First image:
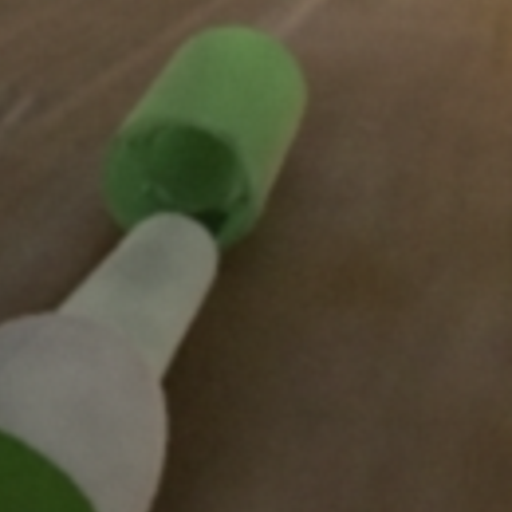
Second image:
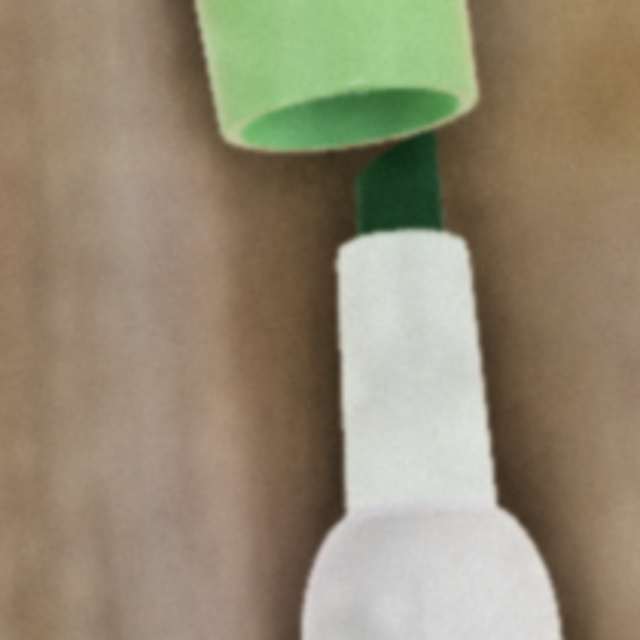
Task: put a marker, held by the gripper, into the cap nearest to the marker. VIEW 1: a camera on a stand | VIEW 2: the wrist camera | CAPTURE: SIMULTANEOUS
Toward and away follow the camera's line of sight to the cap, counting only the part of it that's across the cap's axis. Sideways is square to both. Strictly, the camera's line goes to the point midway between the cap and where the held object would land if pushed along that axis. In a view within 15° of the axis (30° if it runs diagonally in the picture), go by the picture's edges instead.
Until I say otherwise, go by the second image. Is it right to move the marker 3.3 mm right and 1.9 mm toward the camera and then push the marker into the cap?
Not yet. That move goes the wrong way. Swing the marker's tail end 5.1° right, pivoting on its leading end. Shift the marker 3.3 mm left and 1.9 mm toward the camera. Then push it straight in.
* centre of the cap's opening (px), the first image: [180, 188]
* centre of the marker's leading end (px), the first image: [211, 214]
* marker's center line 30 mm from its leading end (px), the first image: [47, 452]
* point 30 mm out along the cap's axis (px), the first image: [41, 424]
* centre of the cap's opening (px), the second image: [350, 119]
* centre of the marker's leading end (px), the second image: [408, 131]
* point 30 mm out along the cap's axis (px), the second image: [432, 612]
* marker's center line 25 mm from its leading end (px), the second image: [438, 542]
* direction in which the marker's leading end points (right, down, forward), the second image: [-0.07, -1.00, -0.06]
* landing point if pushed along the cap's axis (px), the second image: [406, 117]
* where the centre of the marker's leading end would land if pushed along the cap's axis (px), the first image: [214, 209]

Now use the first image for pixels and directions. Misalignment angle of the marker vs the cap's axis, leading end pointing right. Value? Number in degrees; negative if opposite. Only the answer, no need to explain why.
5.1

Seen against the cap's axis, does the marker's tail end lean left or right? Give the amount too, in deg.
left, 5.1°
